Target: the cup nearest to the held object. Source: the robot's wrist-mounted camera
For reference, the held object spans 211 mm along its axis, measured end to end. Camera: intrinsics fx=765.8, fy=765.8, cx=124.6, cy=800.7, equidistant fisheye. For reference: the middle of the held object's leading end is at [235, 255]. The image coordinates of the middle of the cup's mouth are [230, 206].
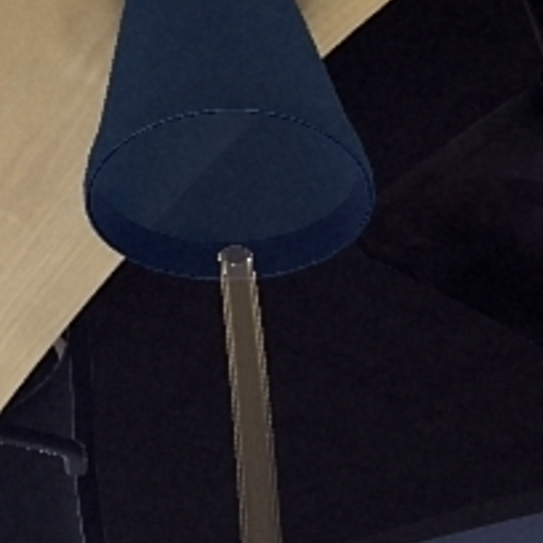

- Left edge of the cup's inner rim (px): [92, 217]
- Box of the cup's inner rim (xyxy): [89, 113, 368, 278]
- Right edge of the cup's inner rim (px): [369, 206]
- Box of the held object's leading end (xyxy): [219, 244, 252, 265]
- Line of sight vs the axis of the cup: 50°
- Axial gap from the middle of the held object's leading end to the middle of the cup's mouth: 17.0 mm
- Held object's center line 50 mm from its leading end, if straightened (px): [245, 400]
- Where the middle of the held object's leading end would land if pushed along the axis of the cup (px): [232, 213]
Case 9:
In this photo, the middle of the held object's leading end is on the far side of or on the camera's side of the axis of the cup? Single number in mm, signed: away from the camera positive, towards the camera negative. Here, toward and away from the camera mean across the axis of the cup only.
3.7
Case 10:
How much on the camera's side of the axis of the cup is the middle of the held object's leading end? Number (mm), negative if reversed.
-3.7
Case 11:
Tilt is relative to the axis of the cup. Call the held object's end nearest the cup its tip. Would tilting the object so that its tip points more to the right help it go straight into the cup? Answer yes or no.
yes
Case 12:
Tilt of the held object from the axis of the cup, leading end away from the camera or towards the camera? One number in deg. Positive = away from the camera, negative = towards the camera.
6
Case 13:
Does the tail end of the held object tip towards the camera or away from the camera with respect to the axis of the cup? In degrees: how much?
Towards, 6°
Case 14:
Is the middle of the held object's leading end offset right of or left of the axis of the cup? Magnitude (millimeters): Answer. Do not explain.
Right, 0.4 mm
